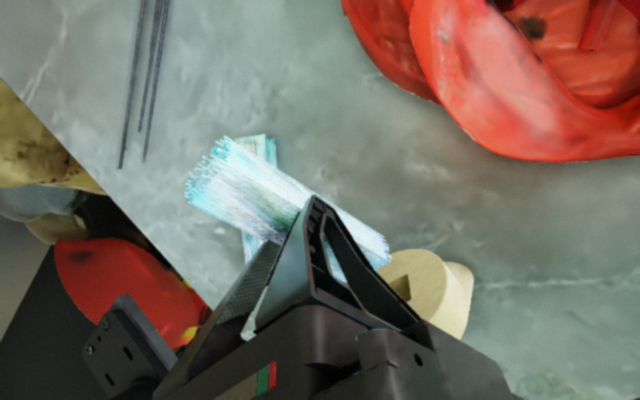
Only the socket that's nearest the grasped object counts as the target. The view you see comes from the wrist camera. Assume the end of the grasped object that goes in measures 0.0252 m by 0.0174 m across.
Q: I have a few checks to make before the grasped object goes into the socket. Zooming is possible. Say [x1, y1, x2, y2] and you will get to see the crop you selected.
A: [230, 100, 530, 400]
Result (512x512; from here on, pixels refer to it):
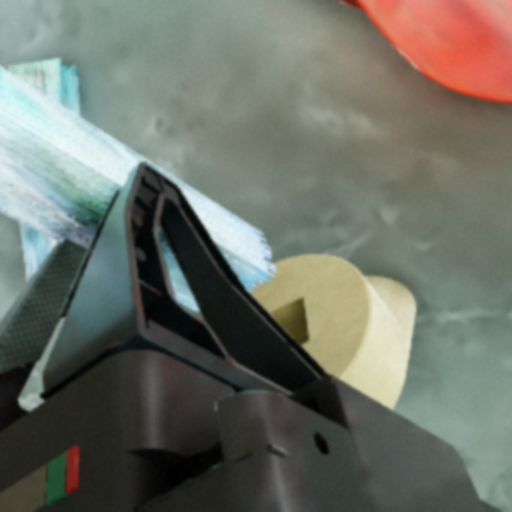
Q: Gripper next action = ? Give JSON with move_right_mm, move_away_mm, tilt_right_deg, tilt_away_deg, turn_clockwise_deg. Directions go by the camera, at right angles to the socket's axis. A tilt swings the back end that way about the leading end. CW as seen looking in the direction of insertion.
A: {"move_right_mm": -5.1, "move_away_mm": -2.6, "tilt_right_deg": 15, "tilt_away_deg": 12, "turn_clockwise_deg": 0}
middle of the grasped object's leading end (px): (241,278)
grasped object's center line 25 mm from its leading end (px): (183,246)
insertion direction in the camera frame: [0.61, 0.72, 0.34]
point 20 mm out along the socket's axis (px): (231,293)
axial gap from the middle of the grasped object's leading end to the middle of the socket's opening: 19.8 mm
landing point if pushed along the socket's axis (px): (277,321)
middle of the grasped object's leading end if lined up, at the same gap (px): (231,293)
